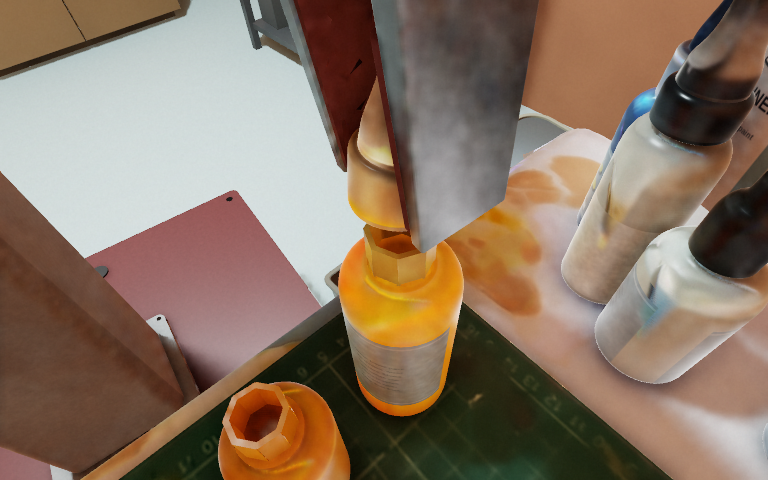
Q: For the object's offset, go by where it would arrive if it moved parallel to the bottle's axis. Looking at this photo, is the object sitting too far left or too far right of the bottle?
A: It's sitting too far left.

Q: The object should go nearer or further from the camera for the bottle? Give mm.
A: Nearer, 3.9 mm.

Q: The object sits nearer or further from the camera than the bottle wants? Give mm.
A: Further, 3.9 mm.

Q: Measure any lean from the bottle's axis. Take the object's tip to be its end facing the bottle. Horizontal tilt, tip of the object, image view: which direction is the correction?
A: Right

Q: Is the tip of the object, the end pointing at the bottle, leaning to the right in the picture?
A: No

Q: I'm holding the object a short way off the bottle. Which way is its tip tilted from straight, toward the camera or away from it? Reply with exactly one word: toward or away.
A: toward

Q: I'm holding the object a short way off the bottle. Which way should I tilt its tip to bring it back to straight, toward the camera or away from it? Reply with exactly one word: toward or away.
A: away
